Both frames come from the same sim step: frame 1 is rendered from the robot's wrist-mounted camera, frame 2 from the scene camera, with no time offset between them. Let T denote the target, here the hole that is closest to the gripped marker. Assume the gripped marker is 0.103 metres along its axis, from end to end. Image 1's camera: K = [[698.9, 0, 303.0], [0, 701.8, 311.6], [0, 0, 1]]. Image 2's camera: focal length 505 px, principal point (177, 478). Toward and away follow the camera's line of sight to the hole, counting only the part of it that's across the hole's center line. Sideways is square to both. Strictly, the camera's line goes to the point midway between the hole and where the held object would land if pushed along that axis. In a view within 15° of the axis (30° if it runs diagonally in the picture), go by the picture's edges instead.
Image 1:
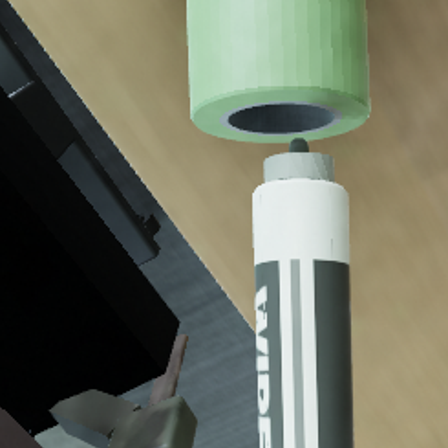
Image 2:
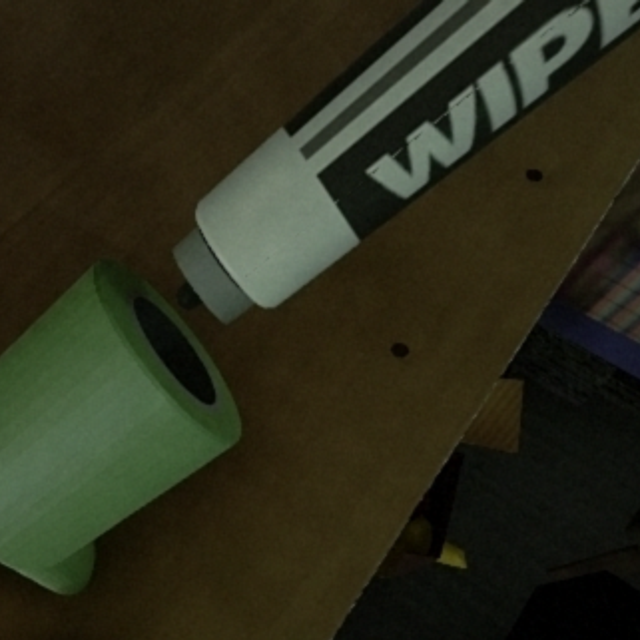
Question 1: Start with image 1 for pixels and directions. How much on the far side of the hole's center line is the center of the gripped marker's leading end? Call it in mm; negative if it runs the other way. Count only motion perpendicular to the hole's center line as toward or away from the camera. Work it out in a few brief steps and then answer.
Image 1: leading end at (298, 137), hole at (281, 119)
Image 2: leading end at (178, 305), hole at (176, 350)
Let g be the gap along the axis, d the offset away from image 1's camera, and s the offset to the right in image 1
s ≈ 3.2 mm
In image 1 it looks 3.3 mm out along the axis: 0.96 g + 0.28 d = 3.3
In image 2 it looks -4.9 mm across the axis (down is positive): 0.57 d - 0.82 s = -4.9
Solving: g = 4.6 mm, d = -4.0 mm
Answer: -4.0

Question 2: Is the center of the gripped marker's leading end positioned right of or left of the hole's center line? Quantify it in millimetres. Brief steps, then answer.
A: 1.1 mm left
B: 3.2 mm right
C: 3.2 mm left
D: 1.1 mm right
Leading end at (298, 137), hole at (281, 119)
Gap along the axis ≈ 4.7 mm
Pushed straight in, it lands at (297, 112)
Its miss has a component of 16.7 px right
Scale that way ≈ 5.28 px/mm
Offset = 16.7 / 5.28 = 3.2 mm
Answer: B

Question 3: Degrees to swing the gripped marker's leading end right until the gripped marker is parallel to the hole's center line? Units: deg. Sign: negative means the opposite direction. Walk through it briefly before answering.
Leading end at (298, 137)
50 mm back along its center line: (305, 407)
If it were straight, that would be at (309, 407)
The difference has a component of 3.9 px left
At about 5.41 px/mm, that's 3.9 / 5.41 = 0.7 mm
Its back end leans asin(0.7 / 50) = 1° that way, so its leading end points right
Answer: -1

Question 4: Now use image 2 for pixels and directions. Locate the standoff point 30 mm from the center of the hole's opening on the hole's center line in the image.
(349, 211)

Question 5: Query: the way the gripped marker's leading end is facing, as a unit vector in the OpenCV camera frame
[-0.76, 0.50, 0.40]

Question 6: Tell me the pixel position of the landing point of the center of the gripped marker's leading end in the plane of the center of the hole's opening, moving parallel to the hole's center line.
(154, 325)

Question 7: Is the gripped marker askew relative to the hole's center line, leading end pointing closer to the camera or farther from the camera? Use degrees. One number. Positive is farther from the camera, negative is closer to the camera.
1
